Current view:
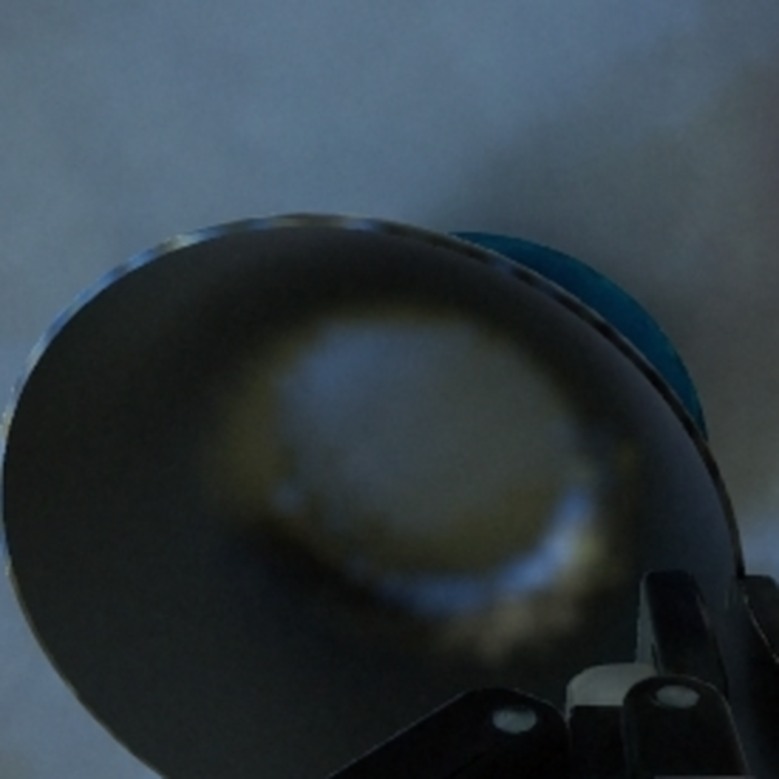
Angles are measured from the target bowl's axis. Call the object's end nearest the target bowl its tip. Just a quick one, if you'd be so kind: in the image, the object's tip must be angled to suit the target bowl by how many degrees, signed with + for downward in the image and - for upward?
+11°
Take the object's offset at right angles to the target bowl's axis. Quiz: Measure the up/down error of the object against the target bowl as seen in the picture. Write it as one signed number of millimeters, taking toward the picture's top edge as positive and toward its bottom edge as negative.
+11.8 mm
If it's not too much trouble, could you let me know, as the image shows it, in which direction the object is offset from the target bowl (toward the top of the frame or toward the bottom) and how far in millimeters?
Toward the top of the frame, 11.8 mm
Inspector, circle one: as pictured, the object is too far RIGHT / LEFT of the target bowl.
Left
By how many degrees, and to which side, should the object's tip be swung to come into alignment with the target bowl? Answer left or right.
14 degrees, left
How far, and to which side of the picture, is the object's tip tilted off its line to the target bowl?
14° to the right
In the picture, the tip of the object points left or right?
right
